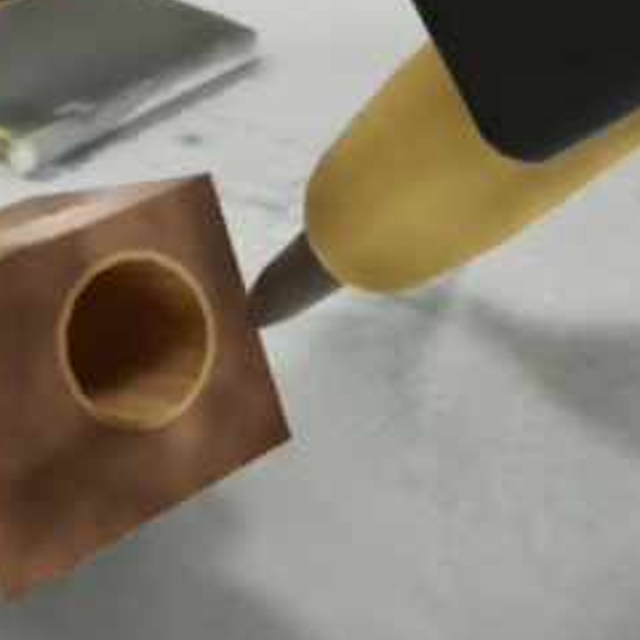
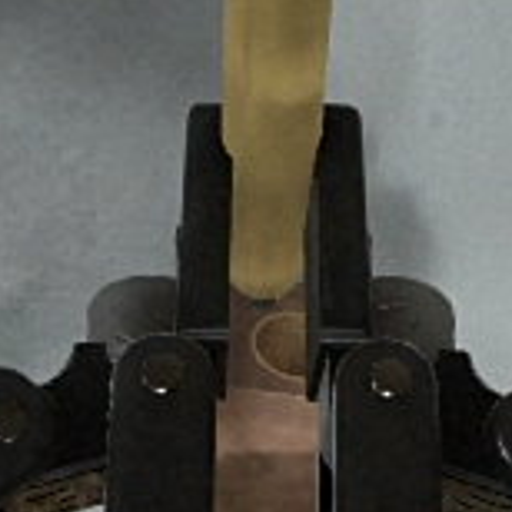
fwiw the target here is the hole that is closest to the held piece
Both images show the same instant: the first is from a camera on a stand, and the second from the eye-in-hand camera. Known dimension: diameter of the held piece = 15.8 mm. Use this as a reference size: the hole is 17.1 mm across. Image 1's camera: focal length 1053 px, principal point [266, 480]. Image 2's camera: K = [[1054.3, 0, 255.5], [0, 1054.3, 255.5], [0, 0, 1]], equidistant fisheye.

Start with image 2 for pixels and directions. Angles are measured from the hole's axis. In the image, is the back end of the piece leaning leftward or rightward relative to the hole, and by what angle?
Leftward, 3°
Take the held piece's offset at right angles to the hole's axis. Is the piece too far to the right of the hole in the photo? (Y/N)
N
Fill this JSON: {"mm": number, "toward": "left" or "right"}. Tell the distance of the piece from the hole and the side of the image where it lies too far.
{"mm": 8.7, "toward": "left"}
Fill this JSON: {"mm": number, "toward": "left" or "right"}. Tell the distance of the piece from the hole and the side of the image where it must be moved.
{"mm": 8.7, "toward": "right"}
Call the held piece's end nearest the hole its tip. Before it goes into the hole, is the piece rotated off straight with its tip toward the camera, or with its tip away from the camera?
It's rotated with its tip away from the camera.
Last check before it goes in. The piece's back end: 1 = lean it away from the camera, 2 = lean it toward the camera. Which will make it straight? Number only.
1
